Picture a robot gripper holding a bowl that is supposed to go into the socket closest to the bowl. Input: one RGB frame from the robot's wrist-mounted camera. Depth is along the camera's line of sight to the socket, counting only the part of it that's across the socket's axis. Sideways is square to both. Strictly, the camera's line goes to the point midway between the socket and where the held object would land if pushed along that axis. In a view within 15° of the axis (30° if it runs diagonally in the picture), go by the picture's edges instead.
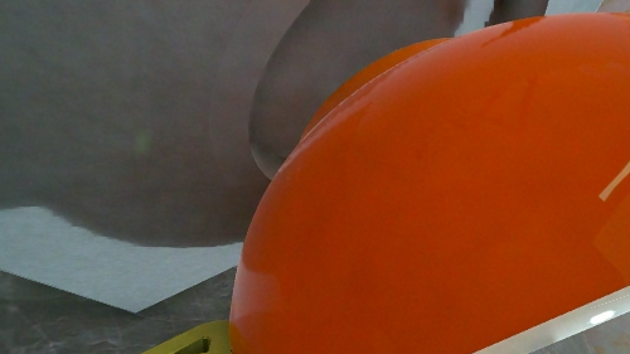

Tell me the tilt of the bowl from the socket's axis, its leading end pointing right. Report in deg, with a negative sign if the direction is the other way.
3
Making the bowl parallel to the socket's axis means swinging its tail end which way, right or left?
Right
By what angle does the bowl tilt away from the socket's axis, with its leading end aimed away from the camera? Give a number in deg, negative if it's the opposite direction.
2
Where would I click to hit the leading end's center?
[391, 128]
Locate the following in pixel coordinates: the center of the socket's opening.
[399, 95]
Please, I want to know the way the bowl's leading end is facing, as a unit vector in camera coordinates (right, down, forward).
[-0.36, -0.84, 0.40]
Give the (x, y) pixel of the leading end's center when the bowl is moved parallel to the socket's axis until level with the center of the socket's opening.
[377, 107]
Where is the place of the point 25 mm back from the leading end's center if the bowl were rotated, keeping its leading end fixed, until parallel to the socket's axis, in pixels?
[443, 205]
